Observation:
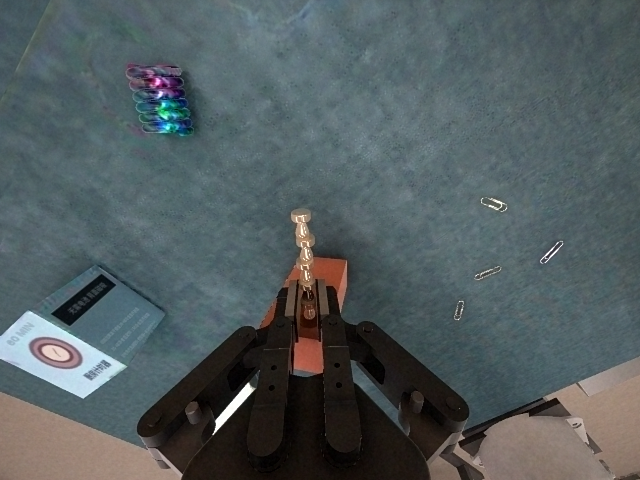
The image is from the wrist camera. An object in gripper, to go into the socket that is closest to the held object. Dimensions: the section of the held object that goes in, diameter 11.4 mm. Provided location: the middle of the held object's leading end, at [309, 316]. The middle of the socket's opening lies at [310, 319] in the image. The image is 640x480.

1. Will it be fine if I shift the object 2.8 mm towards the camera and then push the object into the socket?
Yes. It's already straight, so go ahead.
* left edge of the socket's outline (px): [299, 320]
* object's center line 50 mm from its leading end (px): [305, 258]
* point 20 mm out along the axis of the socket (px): [308, 297]
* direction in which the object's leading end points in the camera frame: [0.04, 0.88, 0.48]
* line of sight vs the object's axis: 45.2 degrees
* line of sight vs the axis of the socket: 46.2 degrees
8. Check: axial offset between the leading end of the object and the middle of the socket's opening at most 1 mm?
yes
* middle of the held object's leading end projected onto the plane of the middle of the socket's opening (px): [309, 316]
